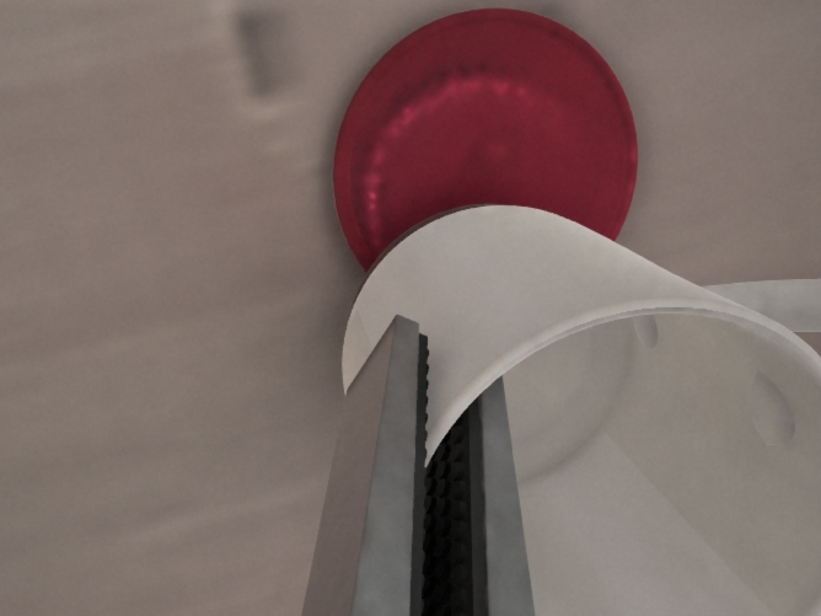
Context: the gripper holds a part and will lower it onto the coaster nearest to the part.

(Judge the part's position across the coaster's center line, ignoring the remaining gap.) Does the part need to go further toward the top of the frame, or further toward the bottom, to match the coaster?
Further toward the top

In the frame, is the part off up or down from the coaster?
down

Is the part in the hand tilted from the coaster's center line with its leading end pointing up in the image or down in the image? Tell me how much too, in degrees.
0°

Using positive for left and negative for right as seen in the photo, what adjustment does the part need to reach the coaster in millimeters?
-5.1 mm

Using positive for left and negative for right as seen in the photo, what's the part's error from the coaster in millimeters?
+5.1 mm

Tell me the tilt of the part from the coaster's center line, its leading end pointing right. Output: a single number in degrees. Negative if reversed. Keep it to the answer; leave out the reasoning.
1

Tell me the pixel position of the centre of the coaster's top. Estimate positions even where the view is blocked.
[490, 176]

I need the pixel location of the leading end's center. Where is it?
[478, 336]

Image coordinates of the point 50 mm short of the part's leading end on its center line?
[534, 404]

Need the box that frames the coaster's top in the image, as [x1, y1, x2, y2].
[332, 7, 638, 326]

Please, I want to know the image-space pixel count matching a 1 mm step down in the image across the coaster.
3.6

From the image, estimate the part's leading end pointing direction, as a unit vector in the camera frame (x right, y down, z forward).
[-0.16, -0.33, 0.93]

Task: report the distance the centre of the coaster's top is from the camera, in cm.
26.7 cm

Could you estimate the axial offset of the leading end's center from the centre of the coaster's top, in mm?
12.3 mm

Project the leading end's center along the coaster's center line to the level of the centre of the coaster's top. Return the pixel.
[467, 322]

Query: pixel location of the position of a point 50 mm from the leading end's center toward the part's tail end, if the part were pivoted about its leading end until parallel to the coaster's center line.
[536, 404]
